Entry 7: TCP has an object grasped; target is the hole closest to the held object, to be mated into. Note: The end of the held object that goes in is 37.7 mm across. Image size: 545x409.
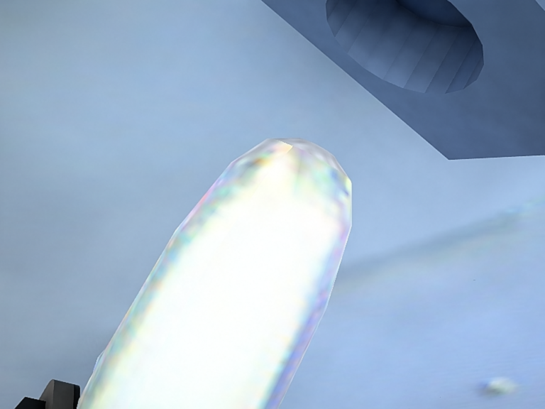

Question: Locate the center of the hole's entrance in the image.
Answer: [399, 41]

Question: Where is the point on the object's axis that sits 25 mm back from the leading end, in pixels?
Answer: [271, 233]

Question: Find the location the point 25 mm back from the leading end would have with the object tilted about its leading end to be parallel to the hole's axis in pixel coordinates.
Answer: [266, 230]

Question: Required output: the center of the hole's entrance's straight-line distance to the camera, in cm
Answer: 11.7 cm

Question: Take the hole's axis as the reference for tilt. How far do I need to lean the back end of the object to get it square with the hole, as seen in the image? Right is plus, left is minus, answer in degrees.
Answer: -2.9°

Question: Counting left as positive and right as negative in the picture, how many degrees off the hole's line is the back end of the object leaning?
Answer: -2.9°

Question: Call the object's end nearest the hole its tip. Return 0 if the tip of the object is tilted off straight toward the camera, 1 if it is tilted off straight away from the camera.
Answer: 0

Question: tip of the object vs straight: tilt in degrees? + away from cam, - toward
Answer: -7.1°

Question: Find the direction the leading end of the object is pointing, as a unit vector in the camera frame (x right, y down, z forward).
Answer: [0.46, -0.89, 0.02]

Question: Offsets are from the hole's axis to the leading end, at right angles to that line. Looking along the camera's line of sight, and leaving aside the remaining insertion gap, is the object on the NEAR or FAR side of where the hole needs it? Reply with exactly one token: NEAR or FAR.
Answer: FAR

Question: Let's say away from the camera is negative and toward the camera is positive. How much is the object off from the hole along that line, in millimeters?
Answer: -16.9 mm

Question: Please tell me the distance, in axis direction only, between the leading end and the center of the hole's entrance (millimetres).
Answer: 27.2

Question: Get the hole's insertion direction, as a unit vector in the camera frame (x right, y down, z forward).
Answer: [0.51, -0.85, 0.14]

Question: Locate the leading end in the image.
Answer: [315, 148]

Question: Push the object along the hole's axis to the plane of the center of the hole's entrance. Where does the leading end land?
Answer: [365, 64]
